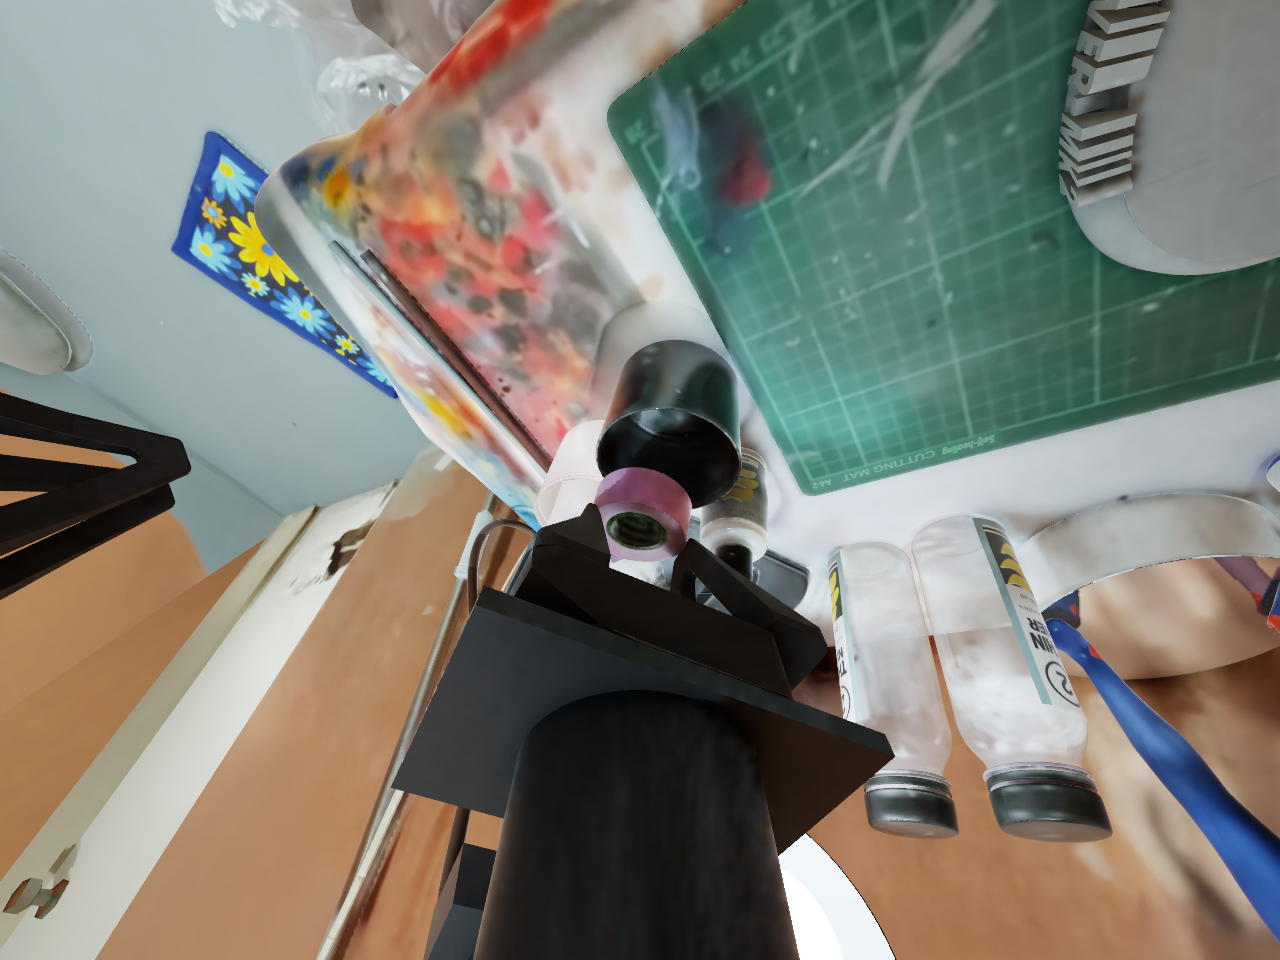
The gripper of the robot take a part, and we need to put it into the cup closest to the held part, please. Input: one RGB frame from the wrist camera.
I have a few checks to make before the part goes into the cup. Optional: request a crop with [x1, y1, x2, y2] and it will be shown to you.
[460, 250, 810, 600]
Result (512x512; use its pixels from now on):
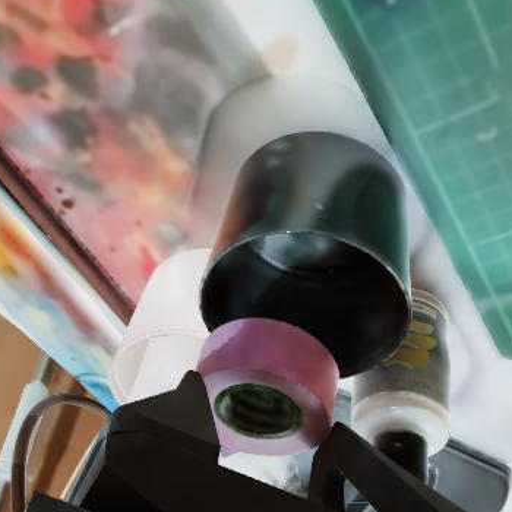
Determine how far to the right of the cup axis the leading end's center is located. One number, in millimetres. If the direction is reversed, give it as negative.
-7.5
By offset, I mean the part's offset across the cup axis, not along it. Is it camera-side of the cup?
No.
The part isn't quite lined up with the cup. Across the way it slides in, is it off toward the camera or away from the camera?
away
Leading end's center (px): [268, 366]
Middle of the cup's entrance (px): [302, 314]
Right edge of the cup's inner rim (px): [405, 330]
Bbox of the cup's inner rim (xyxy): [202, 233, 407, 379]
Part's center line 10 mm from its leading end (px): [263, 392]
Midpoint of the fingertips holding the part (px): [258, 414]
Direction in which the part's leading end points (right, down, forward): [0.17, -0.74, 0.66]
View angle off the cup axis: 46 deg
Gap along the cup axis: 16.3 mm
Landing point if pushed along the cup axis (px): [276, 326]
